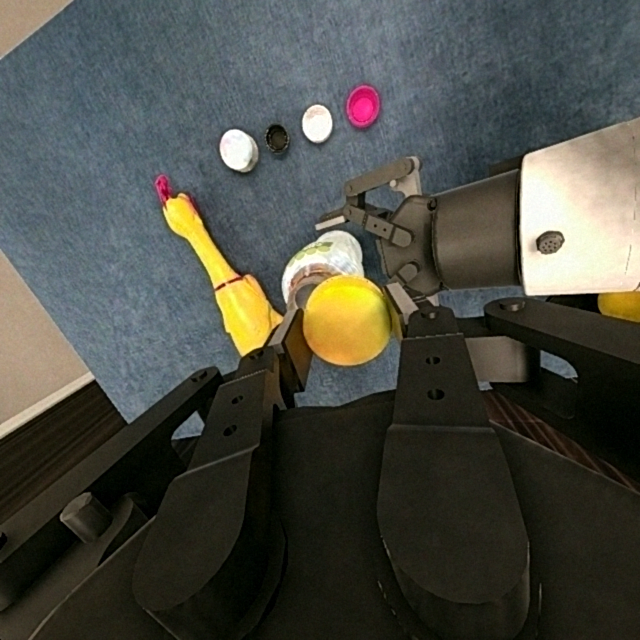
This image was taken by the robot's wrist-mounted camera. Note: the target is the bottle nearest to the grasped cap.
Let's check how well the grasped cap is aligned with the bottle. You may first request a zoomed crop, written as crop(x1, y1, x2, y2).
crop(230, 190, 430, 390)
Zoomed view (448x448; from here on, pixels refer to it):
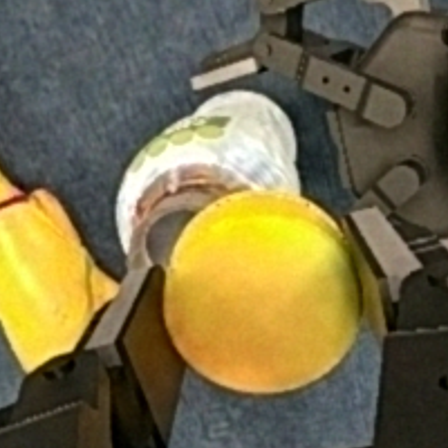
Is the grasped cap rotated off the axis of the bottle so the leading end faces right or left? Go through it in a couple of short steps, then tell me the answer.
Leading end at (260, 277)
10 mm back along its center line: (261, 296)
If it were straight, that would be at (257, 295)
The difference has a component of 3.8 px right
At about 4.95 px/mm, that's 3.8 / 4.95 = 0.8 mm
Its tail end leans asin(0.8 / 10) = 5° that way, so its leading end points left
=> Left
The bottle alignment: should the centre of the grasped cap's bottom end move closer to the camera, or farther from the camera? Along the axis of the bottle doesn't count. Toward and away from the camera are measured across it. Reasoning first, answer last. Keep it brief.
Leading end at (260, 277), bottle at (186, 264)
Gap along the axis ≈ 26.4 mm
Pushed straight on, it lands at (266, 240)
Its miss has a component of 48.6 px closer to the camera
Scale that way ≈ 3.55 px/mm
Offset = 48.6 / 3.55 = 13.7 mm
=> Farther
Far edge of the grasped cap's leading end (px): (232, 351)
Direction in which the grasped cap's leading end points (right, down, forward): [0.07, -0.40, 0.91]
